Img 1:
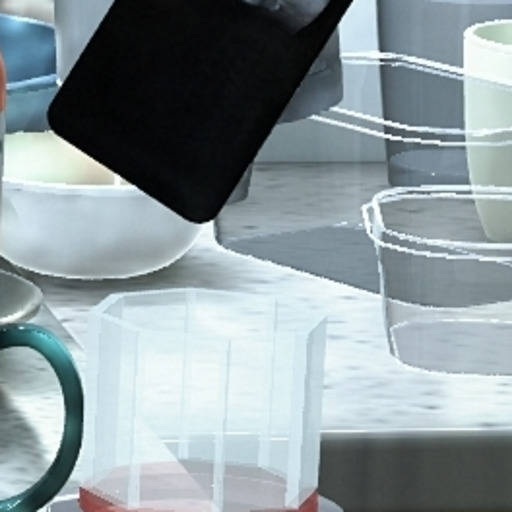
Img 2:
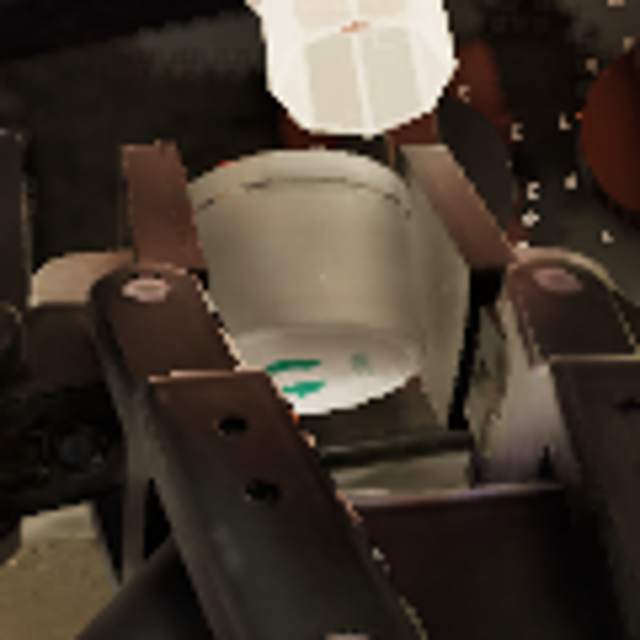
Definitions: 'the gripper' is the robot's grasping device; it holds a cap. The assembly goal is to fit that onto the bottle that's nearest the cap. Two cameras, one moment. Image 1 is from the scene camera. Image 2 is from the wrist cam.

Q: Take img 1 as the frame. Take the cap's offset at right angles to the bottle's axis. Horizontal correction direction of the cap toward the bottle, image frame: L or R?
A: R
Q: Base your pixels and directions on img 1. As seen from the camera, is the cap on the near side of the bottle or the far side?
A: far
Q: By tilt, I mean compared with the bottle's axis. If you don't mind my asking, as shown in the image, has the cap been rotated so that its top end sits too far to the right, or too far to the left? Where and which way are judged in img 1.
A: Its top end sits 5.6° too far to the left.
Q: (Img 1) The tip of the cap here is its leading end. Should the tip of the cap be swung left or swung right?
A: It should be swung left.
